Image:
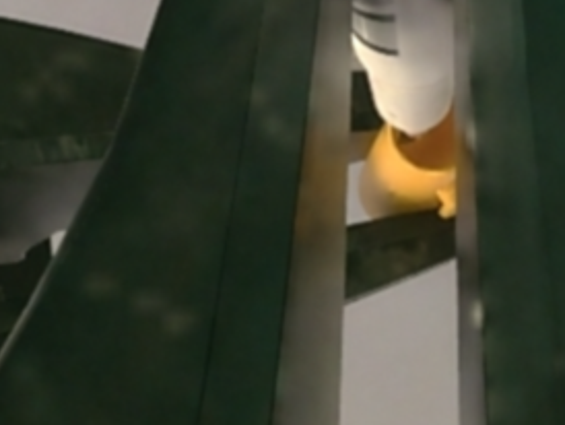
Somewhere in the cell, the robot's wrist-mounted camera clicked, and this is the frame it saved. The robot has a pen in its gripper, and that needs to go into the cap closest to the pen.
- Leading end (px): (415,129)
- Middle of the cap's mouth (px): (434,128)
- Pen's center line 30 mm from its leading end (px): (410,53)
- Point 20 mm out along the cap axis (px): (460,85)
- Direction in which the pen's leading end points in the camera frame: [0.08, 0.40, 0.91]
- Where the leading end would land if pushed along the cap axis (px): (414,131)
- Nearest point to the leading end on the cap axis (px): (435,126)
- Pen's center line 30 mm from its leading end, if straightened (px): (453,58)
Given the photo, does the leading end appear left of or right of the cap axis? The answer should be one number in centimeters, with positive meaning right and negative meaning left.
-0.23
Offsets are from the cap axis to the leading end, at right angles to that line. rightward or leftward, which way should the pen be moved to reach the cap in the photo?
rightward
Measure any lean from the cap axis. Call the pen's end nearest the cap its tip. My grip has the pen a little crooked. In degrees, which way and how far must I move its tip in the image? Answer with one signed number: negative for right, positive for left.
7.4°
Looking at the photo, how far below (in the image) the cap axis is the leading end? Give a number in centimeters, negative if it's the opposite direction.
0.04
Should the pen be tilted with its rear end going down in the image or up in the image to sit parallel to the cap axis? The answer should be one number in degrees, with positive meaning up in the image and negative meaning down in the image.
-0.8
